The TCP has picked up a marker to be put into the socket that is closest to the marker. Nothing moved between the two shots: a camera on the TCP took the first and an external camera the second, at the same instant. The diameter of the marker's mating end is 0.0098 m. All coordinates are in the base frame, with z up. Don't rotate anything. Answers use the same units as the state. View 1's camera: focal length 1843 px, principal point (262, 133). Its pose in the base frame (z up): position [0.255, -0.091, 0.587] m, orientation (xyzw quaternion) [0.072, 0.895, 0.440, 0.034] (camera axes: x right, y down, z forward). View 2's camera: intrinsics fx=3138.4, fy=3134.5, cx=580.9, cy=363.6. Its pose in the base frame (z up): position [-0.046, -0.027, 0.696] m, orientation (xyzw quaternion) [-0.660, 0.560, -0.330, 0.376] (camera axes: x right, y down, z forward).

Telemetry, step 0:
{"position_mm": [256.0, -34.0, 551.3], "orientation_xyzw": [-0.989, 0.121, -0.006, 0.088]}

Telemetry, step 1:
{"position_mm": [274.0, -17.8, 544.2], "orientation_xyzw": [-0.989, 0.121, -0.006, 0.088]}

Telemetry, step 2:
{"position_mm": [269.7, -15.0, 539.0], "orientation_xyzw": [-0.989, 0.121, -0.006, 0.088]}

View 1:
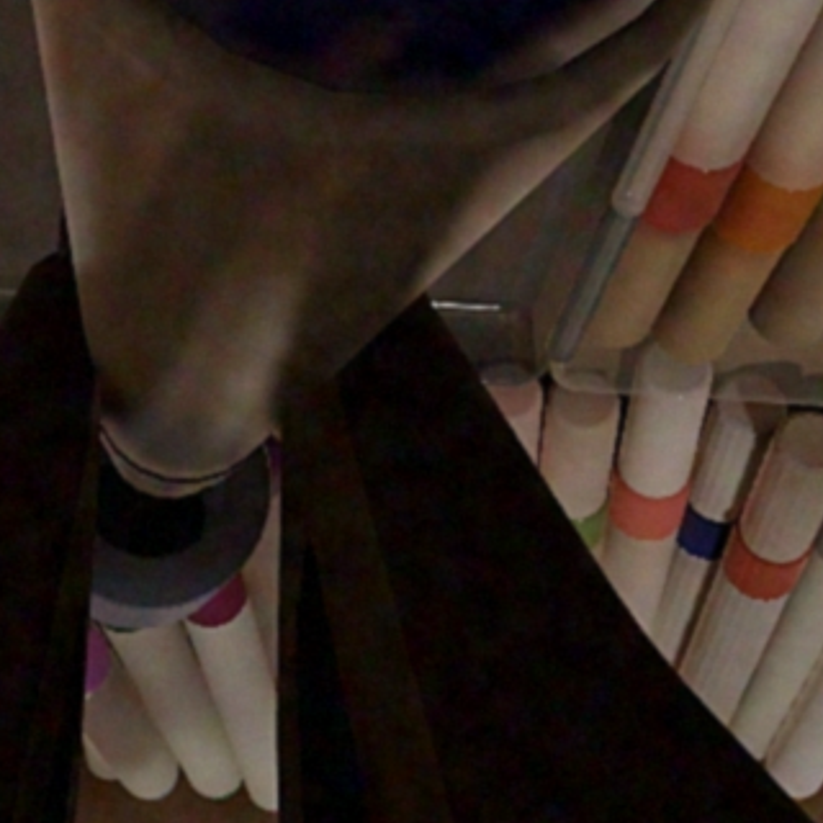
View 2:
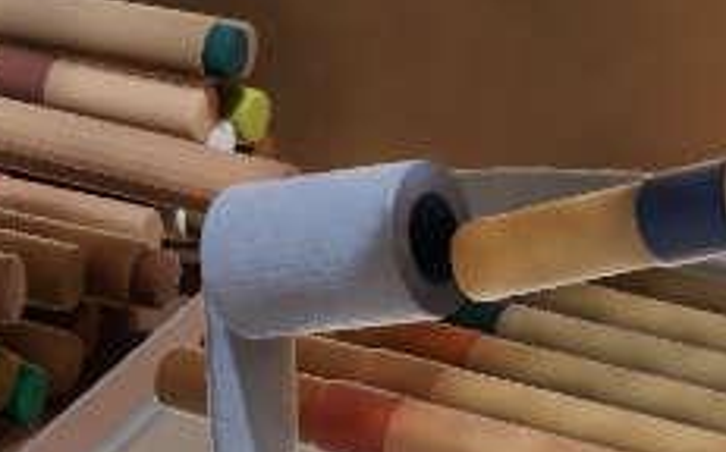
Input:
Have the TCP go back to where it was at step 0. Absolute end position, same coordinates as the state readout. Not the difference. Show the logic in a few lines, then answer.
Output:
Now at [269.7, -15.0, 539.0]
Move by [-13.7, -19.0, 12.3]
x: 269.7 - 13.7 = 256.0
y: -15.0 - 19.0 = -34.0
z: 539.0 + 12.3 = 551.3
=> [256.0, -34.0, 551.3]
